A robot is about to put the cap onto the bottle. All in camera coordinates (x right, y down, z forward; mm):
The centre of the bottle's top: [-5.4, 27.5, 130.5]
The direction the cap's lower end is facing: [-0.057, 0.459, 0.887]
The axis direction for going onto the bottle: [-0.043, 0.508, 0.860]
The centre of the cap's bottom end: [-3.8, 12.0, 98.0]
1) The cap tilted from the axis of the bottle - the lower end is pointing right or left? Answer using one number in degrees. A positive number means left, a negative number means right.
1
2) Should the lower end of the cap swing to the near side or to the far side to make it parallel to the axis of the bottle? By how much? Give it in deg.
3° to the near side
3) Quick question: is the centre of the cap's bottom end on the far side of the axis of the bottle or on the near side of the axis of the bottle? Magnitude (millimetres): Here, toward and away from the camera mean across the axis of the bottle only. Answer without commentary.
3.2 mm to the near side
